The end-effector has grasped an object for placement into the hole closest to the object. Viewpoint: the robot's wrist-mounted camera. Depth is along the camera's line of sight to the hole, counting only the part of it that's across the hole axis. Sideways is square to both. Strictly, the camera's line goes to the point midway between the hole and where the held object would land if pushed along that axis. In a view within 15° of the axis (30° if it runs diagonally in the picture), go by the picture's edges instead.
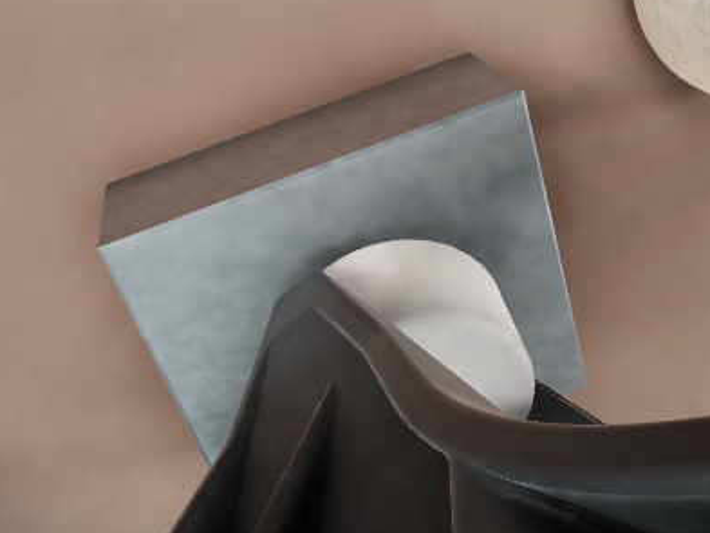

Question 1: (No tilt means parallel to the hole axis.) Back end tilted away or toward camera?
away

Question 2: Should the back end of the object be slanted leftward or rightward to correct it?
It should be slanted rightward.

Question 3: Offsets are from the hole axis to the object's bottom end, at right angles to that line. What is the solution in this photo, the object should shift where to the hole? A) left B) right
B

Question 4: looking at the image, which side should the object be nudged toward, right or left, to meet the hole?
right

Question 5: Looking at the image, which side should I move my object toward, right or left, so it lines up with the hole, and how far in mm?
Right, 1.1 mm

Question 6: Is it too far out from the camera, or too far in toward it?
Too far in toward the camera, 9.4 mm.
